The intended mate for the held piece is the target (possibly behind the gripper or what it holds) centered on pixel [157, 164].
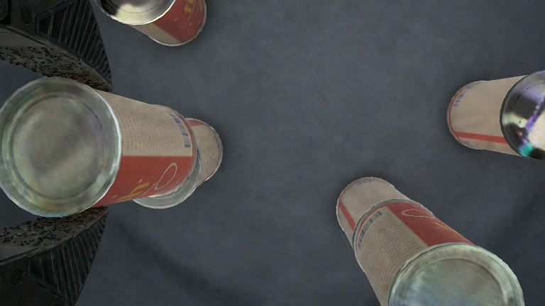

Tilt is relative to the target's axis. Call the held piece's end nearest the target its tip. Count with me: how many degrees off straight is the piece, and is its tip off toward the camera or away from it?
5 degrees, toward the camera.

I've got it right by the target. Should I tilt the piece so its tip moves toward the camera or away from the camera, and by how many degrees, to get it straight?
Tip away from the camera, 5°

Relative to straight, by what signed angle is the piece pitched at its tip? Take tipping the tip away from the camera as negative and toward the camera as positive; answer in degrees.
+5°

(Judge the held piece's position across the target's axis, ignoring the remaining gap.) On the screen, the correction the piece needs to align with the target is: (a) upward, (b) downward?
(b) downward

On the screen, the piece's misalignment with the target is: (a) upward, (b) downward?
(a) upward

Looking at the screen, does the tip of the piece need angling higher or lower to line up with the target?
Higher
